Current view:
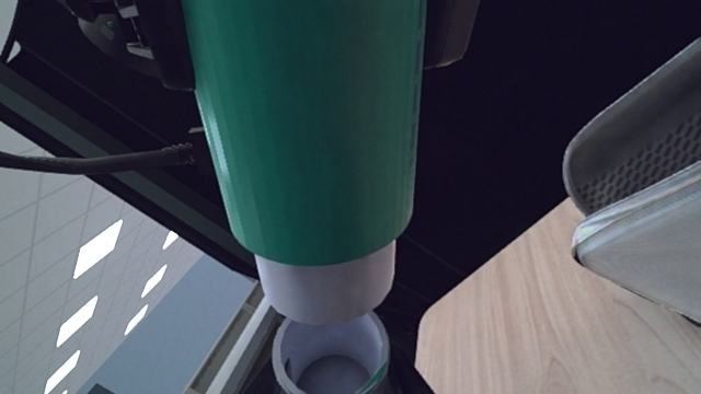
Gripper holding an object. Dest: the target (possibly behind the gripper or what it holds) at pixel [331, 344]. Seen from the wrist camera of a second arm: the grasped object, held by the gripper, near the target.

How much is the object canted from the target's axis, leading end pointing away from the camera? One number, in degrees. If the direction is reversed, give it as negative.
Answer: -9.0
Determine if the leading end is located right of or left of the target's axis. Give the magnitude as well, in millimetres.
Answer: 0.3 mm right
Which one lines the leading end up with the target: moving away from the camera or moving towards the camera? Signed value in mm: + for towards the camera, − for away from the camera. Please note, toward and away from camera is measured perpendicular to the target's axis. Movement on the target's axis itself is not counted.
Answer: -2.8
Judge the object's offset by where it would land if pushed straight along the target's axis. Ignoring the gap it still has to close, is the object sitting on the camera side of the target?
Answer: Yes
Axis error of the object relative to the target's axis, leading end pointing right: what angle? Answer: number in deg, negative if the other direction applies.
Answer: +1.1
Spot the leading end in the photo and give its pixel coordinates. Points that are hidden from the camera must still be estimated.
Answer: (328, 270)
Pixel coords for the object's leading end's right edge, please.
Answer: (392, 264)
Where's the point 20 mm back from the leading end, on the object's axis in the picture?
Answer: (317, 153)
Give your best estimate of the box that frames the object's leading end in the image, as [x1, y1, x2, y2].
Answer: [262, 230, 393, 324]
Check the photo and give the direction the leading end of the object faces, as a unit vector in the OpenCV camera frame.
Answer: [0.03, 0.83, 0.55]
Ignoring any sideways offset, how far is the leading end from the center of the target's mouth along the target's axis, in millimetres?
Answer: 29.5 mm
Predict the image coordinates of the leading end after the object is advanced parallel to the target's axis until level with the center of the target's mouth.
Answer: (333, 357)
